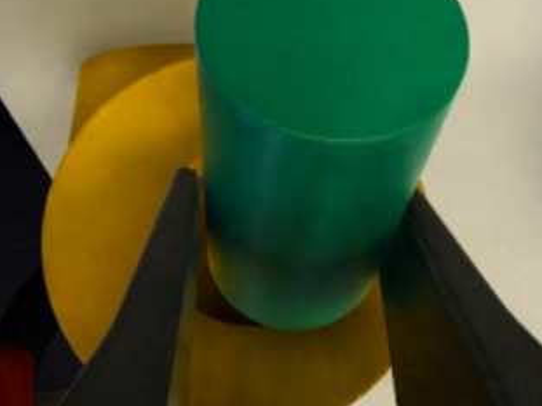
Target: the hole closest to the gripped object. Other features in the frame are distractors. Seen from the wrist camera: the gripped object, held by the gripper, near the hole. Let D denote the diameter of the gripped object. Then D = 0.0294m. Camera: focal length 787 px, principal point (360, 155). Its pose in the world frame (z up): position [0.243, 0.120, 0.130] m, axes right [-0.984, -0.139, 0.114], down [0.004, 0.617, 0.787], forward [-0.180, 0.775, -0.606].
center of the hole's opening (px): (251, 232)
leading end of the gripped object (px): (294, 247)
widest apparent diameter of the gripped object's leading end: 172 px
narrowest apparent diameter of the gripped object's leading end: 158 px
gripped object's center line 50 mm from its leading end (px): (326, 76)
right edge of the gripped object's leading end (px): (379, 247)
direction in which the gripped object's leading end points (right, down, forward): [-0.14, 0.50, 0.86]
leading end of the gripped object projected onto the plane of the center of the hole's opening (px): (289, 251)

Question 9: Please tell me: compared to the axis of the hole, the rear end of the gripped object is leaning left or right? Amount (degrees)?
left, 7.3°

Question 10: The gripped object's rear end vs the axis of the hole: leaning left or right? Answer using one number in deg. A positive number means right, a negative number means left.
-7.3

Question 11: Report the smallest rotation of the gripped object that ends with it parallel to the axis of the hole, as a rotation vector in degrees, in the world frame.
[-13, -1, -7]

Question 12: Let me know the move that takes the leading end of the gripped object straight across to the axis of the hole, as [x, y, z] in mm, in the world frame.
[6.6, -2.0, -3.0]

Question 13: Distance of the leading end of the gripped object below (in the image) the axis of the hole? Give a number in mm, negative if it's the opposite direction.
3.1

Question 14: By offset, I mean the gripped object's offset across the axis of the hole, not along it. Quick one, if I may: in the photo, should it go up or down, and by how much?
Up, 3.1 mm

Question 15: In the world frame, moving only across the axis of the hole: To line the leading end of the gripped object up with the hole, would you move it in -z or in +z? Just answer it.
-z

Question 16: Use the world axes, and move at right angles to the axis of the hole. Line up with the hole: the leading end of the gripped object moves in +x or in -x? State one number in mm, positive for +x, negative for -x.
6.6

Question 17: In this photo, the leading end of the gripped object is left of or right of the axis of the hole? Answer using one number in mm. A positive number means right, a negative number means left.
6.9

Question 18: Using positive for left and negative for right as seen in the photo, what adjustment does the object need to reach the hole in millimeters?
+6.9 mm

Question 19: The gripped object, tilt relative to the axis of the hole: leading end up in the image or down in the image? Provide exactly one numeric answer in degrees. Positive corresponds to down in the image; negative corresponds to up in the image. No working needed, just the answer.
12.9
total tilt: 14.9°
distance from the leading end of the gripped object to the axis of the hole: 7.5 mm
